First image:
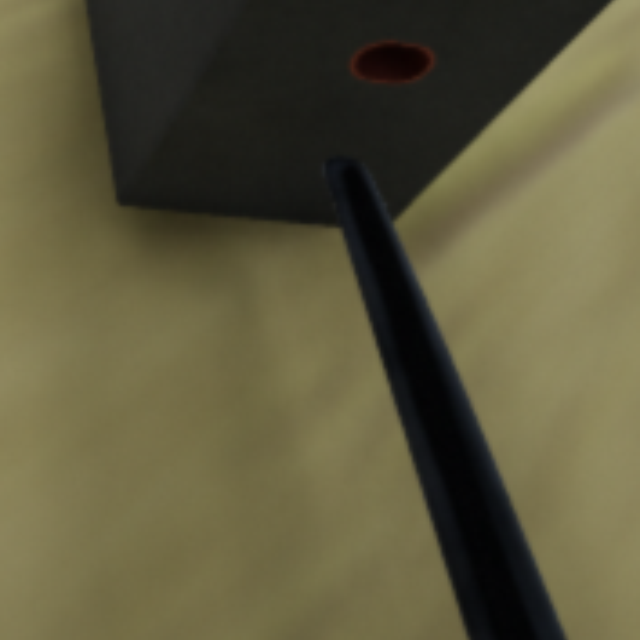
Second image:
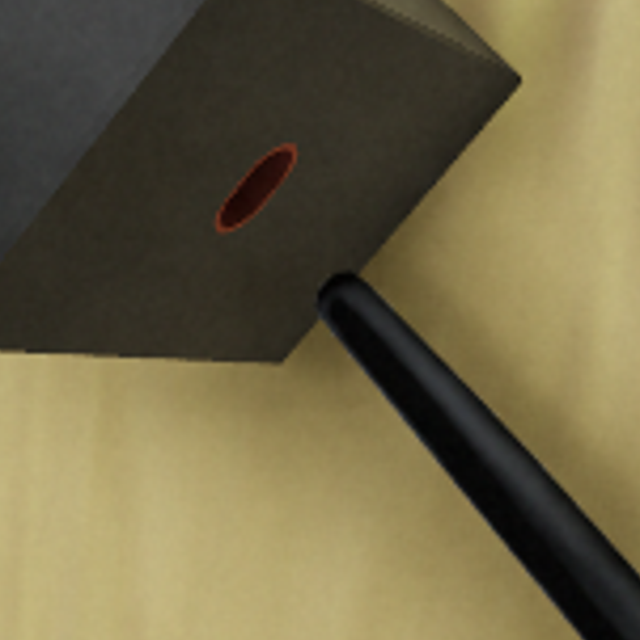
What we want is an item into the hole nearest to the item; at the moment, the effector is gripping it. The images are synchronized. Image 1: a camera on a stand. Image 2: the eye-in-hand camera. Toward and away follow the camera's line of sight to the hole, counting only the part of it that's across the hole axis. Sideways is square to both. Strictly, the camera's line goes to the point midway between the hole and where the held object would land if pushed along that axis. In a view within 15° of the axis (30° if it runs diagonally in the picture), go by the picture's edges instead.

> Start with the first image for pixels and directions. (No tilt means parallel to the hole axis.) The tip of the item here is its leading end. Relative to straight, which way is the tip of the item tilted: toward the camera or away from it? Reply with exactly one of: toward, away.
away
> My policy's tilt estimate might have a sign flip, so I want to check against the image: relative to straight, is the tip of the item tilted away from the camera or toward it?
The tip is tilted away from the camera.
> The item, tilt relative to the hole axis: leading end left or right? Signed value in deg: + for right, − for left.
1
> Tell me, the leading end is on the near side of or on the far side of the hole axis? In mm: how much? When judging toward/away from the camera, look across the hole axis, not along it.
3 mm to the far side
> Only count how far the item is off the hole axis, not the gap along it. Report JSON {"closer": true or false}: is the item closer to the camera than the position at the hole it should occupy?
{"closer": false}
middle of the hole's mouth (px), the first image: [392, 63]
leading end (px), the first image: [341, 158]
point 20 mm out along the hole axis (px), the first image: [483, 257]
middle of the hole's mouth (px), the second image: [256, 189]
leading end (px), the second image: [327, 281]
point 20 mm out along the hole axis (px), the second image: [442, 381]
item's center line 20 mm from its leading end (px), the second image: [493, 476]
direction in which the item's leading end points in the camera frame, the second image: [-0.63, -0.74, 0.22]
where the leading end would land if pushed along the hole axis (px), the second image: [278, 230]
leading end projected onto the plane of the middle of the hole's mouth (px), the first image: [323, 110]
